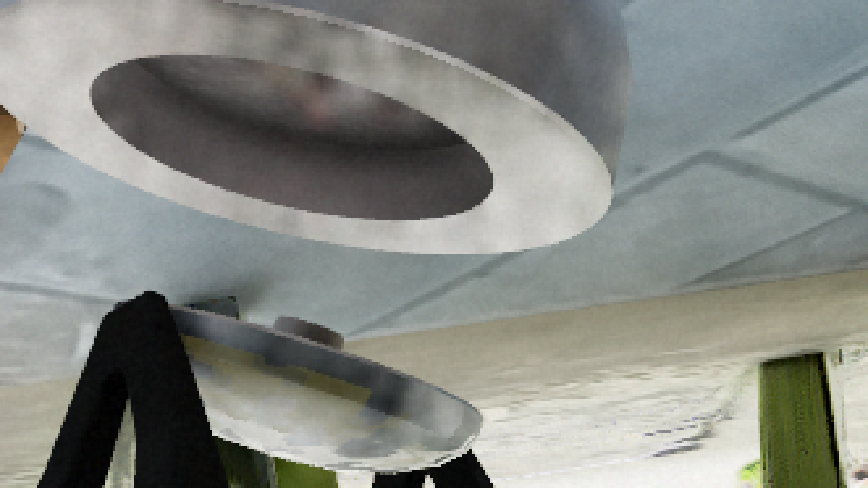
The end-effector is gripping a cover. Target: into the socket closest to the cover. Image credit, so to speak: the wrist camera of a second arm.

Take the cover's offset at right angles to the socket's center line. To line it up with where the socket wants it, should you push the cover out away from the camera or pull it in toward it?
Pull in
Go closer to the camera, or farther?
Closer.
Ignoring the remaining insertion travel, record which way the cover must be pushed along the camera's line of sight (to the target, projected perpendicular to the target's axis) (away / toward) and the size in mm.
Toward, 15.7 mm
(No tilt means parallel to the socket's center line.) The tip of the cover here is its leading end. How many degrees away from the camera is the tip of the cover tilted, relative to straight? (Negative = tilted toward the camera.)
-5°
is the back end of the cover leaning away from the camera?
yes
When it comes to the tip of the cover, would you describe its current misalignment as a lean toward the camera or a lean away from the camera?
Toward
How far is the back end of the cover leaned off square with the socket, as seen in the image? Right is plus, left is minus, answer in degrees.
-4°
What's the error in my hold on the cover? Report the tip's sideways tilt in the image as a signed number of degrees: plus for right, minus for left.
4°
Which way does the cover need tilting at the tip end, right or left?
Left
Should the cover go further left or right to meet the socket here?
left
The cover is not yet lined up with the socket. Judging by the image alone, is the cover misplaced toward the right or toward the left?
Toward the right
